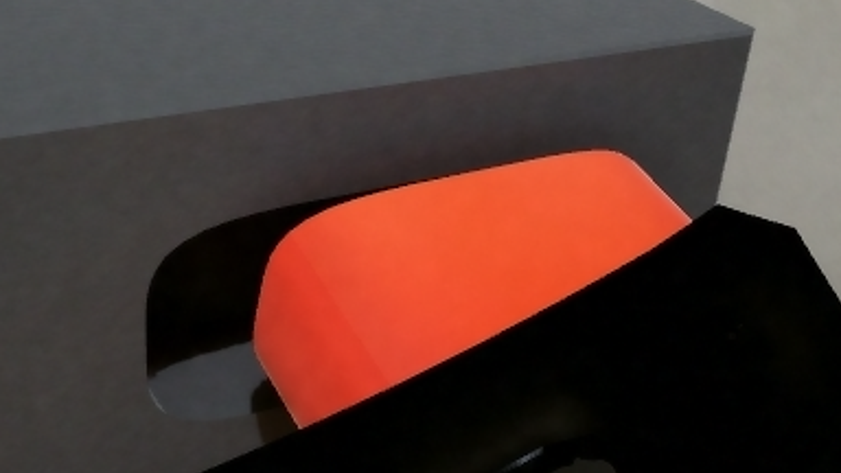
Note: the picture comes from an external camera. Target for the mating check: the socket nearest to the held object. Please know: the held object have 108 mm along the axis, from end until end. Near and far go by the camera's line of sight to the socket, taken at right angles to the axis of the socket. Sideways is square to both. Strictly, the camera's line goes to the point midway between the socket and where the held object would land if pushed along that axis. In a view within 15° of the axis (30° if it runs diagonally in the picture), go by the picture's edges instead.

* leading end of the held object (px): (452, 252)
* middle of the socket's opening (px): (358, 293)
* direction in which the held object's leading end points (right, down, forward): [-0.50, -0.64, 0.59]
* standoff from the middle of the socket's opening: 4.6 mm
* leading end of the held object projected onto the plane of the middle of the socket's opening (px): (427, 230)
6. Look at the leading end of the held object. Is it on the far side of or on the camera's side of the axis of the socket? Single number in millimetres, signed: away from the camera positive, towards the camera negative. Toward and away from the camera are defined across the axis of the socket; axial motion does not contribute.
+0.8
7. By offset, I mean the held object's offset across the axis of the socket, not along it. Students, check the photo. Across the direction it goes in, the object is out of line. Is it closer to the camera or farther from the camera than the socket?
Farther
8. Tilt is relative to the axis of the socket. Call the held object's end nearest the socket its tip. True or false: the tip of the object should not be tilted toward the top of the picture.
True
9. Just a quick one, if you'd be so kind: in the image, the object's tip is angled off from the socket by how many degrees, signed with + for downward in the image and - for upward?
-8°
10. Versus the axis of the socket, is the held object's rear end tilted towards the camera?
no
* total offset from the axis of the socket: 9.0 mm
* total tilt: 13°
